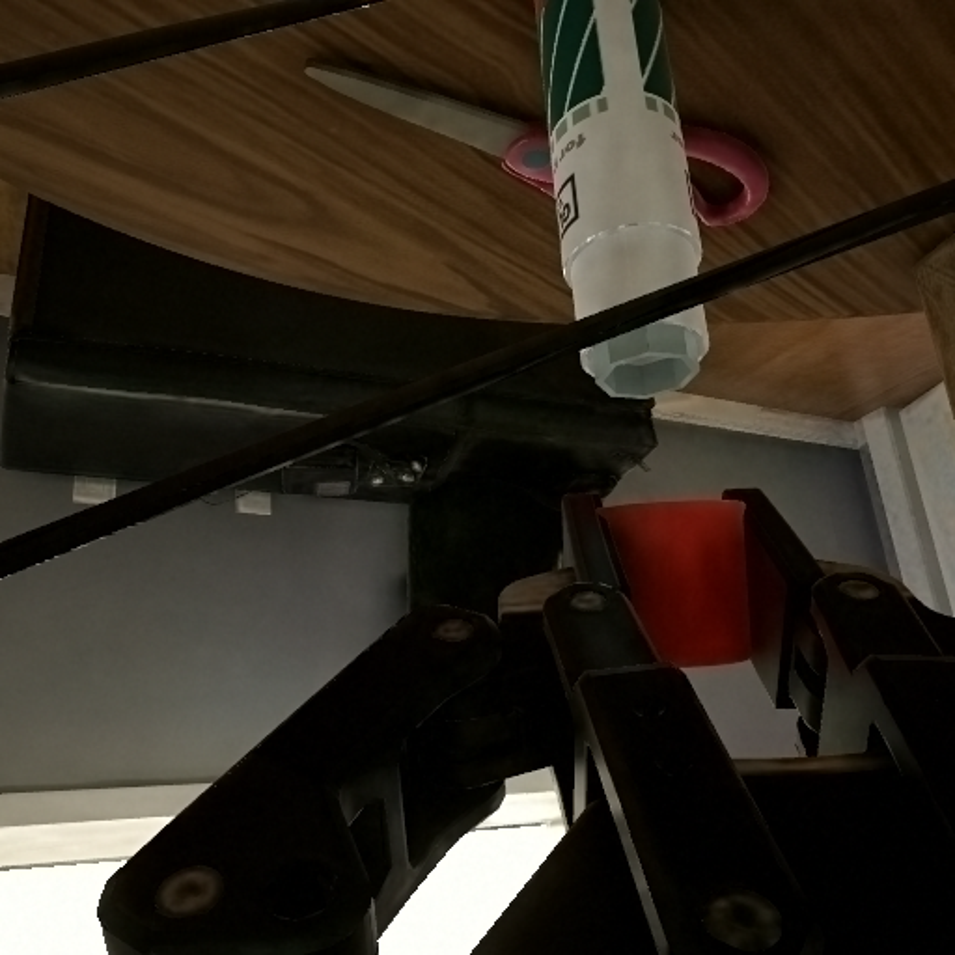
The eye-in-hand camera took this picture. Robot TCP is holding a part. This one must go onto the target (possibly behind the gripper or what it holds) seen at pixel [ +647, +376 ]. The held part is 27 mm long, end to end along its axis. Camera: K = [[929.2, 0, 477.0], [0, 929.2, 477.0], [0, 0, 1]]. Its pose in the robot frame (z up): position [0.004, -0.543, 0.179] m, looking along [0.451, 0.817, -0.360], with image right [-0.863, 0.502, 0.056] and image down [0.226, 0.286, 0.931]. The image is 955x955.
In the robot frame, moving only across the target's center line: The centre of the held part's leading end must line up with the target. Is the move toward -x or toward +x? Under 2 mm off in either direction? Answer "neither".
neither

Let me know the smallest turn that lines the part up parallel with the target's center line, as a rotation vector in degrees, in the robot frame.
[12, -8, 0]

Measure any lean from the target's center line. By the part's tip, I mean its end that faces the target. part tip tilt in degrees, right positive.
4

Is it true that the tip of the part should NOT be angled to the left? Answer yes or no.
no

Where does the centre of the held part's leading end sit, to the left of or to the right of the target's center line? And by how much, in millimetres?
0 mm

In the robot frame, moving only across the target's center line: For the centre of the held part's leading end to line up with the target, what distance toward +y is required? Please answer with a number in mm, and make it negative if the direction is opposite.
-2

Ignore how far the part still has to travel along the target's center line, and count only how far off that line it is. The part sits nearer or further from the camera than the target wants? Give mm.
Further, 2 mm.

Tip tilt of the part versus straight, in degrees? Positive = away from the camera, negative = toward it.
-14°

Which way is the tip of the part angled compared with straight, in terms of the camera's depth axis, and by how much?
Toward the camera, 14°
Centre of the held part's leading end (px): (666, 507)
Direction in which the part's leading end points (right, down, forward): [-0.04, -0.99, 0.11]
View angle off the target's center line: 64°
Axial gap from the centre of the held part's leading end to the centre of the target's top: 25 mm
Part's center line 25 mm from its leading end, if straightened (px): (686, 650)
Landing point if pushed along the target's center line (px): (649, 380)
